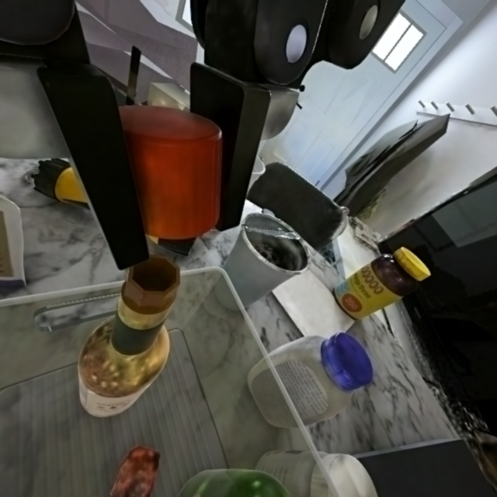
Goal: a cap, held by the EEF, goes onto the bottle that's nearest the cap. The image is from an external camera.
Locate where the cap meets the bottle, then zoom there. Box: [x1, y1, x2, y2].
[40, 80, 300, 340]
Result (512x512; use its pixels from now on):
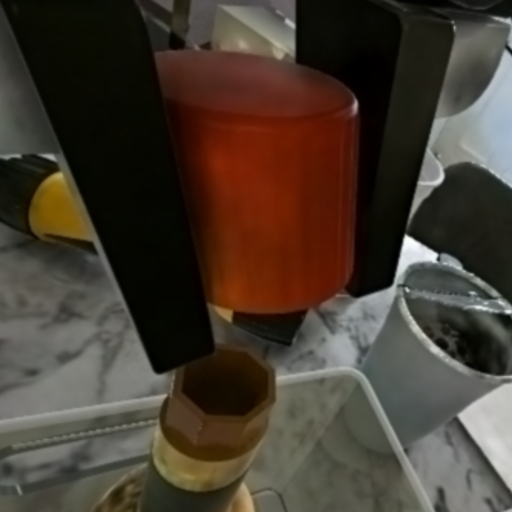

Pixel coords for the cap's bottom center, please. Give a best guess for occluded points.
(266, 258)

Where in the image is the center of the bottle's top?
(227, 381)

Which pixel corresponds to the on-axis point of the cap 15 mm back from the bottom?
(260, 147)

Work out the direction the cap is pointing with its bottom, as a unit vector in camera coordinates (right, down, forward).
[-0.20, 0.70, 0.68]

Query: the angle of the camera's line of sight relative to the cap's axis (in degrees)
54.4°

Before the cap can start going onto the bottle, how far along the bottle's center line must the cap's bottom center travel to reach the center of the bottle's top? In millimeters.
32.1 mm

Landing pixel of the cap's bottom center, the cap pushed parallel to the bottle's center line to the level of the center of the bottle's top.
(222, 386)

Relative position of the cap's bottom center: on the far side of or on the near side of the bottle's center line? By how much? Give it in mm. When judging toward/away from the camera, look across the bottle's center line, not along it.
near side, 1.5 mm

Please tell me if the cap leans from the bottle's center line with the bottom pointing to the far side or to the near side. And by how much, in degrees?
near side, 0.8°

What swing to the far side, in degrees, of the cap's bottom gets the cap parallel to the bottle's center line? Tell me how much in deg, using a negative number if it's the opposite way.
0.8
